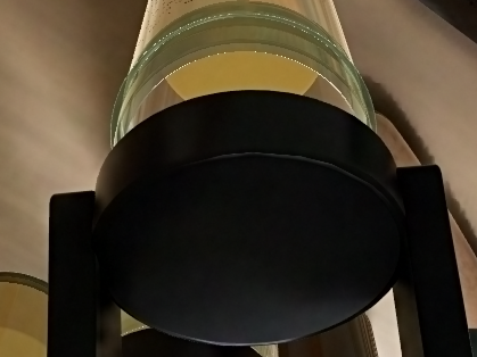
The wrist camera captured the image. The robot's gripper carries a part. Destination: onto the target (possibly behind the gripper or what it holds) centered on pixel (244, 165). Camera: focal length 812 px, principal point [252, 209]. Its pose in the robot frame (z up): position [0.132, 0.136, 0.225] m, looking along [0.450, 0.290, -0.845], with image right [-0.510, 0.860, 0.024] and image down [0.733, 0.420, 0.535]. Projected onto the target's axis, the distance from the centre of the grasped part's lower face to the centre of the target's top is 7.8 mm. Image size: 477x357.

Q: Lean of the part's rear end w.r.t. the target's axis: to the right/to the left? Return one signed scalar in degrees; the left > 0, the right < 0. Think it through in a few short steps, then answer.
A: Leading end at [248, 205]
10 mm back along its center line: [250, 252]
If it were straight, that would be at [249, 239]
The difference has a component of 0.7 px to the right
At about 6.29 px/mm, that's 0.7 / 6.29 = 0.1 mm
Its rear end leans asin(0.1 / 10) = 1° that way, so its leading end points to the left
Answer: -1
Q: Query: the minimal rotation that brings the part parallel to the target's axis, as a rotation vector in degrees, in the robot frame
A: [9, -13, 0]
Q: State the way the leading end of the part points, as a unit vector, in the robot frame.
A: [-0.23, -0.16, -0.96]
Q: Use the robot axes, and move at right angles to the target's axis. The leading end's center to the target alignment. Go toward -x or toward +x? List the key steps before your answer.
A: Move to the right ≈ -0.4 mm, along [-0.53, 0.85, 0.00]
Move away from the viewer ≈ -3.3 mm, along [0.85, 0.53, 0.00]
x: -0.4 × -0.53 + -3.3 × 0.85 = -2.6 mm
Answer: -x
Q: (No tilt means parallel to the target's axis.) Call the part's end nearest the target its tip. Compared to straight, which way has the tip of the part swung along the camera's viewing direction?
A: Toward the camera
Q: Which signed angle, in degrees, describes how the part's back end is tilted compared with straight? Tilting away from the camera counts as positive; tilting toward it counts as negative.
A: +16°
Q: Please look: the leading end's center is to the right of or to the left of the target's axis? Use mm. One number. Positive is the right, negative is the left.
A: 0.4
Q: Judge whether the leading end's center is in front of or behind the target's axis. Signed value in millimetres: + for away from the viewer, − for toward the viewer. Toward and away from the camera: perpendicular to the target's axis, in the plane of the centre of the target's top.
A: 3.3
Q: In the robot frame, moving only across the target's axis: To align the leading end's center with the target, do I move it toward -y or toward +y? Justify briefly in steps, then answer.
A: Move to the right ≈ -0.4 mm, along [-0.53, 0.85, 0.00]
Move away from the viewer ≈ -3.3 mm, along [0.85, 0.53, 0.00]
y: -0.4 × 0.85 + -3.3 × 0.53 = -2.1 mm
Answer: -y
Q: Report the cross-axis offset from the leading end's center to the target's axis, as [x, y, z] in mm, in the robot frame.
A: [-2.6, -2.1, 0.0]
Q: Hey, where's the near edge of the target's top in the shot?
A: [240, 39]
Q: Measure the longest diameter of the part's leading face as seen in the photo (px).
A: 305
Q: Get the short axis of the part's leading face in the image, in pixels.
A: 204
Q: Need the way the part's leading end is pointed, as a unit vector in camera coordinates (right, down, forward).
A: [-0.04, -0.75, 0.66]
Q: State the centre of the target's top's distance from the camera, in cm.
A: 14.2 cm
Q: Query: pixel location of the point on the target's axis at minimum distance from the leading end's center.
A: [245, 188]
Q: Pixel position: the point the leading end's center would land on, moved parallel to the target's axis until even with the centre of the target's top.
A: [247, 182]
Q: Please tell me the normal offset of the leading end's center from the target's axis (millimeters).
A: 3.3
